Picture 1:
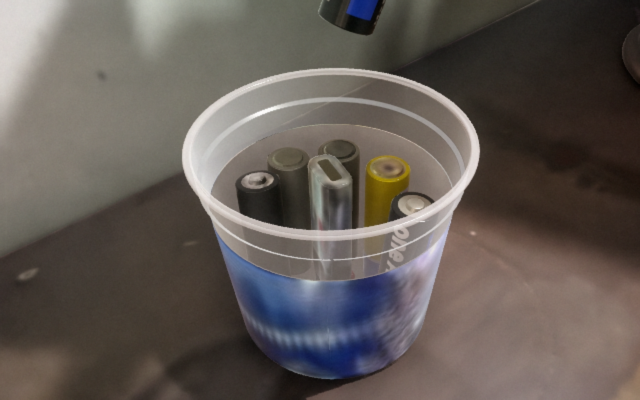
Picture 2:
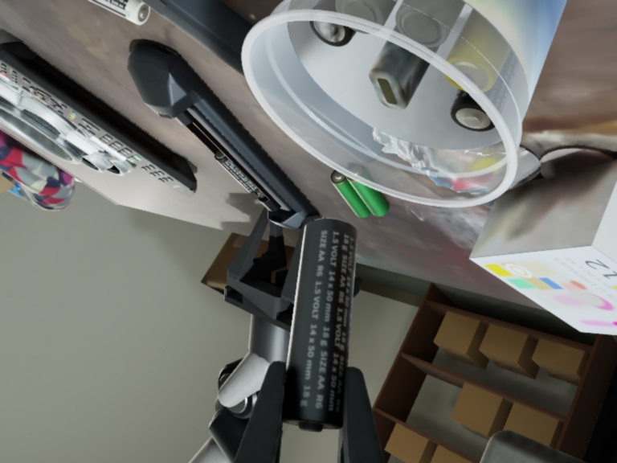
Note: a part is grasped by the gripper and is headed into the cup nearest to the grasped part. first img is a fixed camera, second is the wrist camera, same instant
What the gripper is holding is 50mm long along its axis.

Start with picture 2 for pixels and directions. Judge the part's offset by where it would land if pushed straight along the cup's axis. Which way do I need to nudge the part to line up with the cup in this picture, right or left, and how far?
Left, 4 mm

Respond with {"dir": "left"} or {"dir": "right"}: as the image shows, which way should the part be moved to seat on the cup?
{"dir": "left"}

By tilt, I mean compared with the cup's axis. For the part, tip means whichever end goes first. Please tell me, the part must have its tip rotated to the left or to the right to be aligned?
To the right.

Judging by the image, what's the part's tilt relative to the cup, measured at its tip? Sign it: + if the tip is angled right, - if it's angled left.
-20°

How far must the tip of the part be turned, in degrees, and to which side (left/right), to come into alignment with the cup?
20 degrees, right

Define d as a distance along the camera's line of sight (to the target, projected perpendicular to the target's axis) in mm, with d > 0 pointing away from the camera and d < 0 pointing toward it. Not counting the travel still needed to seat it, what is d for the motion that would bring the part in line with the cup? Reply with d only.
1

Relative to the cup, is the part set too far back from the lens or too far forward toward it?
Too far forward toward the lens, 1 mm.

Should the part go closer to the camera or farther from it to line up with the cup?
Farther

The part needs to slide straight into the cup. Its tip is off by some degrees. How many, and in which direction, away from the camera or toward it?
13 degrees, away from the camera.

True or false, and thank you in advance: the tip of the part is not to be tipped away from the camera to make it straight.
True
